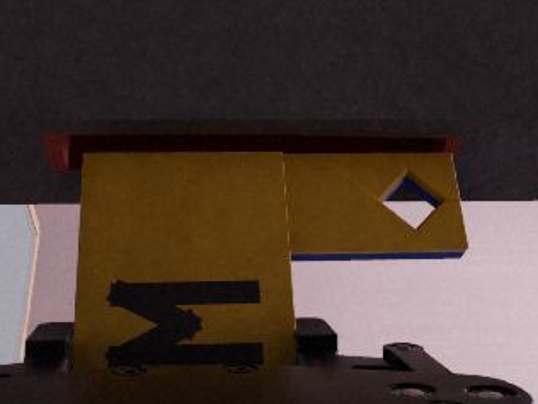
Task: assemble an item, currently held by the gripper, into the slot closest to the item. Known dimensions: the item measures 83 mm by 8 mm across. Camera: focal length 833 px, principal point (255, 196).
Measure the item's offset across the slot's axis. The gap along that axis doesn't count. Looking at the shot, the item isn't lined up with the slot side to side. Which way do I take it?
Left
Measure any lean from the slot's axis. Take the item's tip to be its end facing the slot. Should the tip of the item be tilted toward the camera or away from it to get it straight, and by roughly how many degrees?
Away from the camera, 9°
